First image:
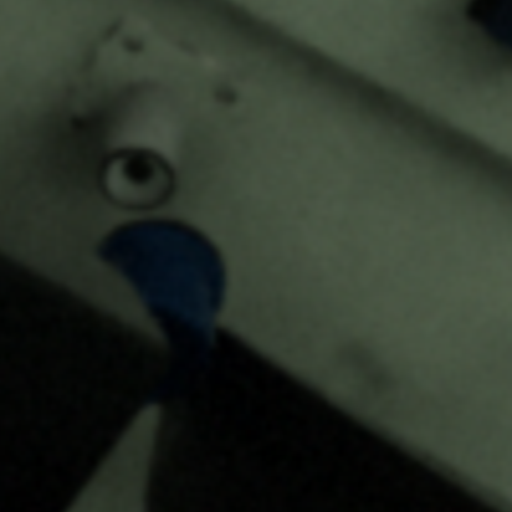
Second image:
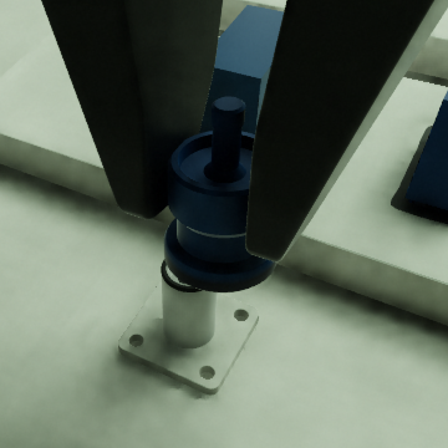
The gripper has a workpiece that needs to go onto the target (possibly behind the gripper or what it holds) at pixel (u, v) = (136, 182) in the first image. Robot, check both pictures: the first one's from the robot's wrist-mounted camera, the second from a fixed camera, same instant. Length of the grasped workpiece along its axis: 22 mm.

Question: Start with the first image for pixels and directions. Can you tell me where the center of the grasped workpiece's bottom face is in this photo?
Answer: [158, 273]
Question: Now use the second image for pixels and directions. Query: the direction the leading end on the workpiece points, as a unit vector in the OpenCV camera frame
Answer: [0.10, 0.73, 0.67]
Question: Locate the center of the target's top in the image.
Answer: [189, 267]
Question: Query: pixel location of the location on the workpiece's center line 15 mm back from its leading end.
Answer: [225, 159]
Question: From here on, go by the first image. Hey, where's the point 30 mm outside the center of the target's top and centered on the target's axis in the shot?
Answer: [98, 363]
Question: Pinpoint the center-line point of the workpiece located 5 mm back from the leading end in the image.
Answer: [153, 298]
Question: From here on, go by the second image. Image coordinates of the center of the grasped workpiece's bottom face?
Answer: [219, 255]
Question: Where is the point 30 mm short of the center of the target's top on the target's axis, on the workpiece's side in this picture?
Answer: [193, 92]
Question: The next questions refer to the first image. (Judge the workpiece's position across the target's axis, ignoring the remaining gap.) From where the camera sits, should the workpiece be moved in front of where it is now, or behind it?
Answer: in front
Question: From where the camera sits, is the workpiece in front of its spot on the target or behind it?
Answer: behind
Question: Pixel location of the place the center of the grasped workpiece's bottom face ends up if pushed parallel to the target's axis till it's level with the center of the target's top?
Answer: [166, 225]
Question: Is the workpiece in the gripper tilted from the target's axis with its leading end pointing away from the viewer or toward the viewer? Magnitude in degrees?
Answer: 6.1 degrees away
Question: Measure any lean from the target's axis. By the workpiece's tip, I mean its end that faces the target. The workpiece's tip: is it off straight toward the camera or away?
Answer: Away, by 6.1°.
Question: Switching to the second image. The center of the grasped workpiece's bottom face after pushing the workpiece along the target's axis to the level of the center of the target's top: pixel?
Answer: [217, 297]
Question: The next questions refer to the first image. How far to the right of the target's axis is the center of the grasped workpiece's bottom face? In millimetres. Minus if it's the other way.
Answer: 4.2
